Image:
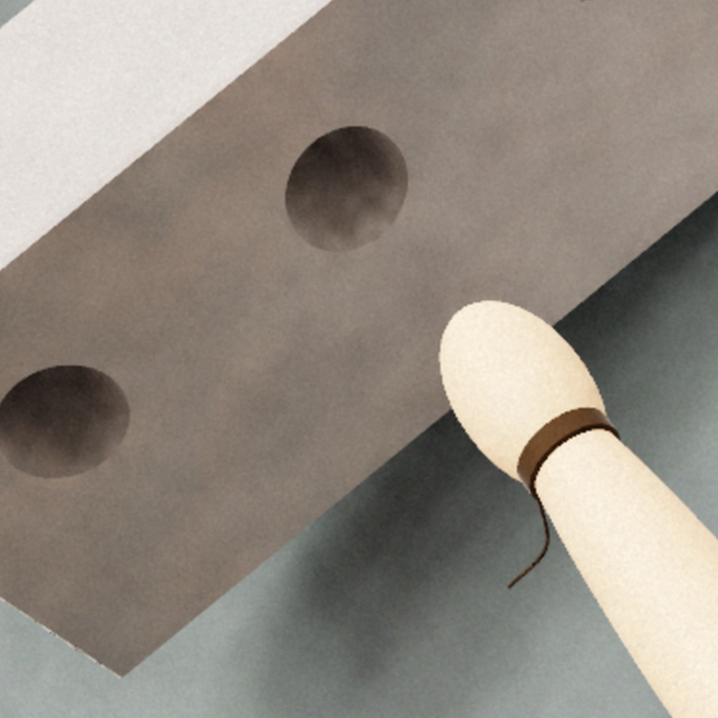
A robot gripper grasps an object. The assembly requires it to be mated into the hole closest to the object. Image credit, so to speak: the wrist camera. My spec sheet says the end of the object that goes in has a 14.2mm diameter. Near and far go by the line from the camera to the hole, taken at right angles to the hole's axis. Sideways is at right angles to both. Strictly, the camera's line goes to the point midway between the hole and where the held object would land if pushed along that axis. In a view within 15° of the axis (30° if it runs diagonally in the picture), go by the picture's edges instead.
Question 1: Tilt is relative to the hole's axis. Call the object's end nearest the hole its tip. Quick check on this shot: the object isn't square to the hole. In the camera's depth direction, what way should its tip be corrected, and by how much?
Away from the camera, 9°
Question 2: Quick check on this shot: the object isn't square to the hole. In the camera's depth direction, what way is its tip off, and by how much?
Toward the camera, 9°
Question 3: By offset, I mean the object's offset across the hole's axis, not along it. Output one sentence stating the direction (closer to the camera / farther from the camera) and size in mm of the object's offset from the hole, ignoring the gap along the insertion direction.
The object is 2.0 mm closer to the camera.
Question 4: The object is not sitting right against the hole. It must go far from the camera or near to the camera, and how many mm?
Far from the camera, by 2.0 mm.
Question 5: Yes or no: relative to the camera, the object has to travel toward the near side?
No
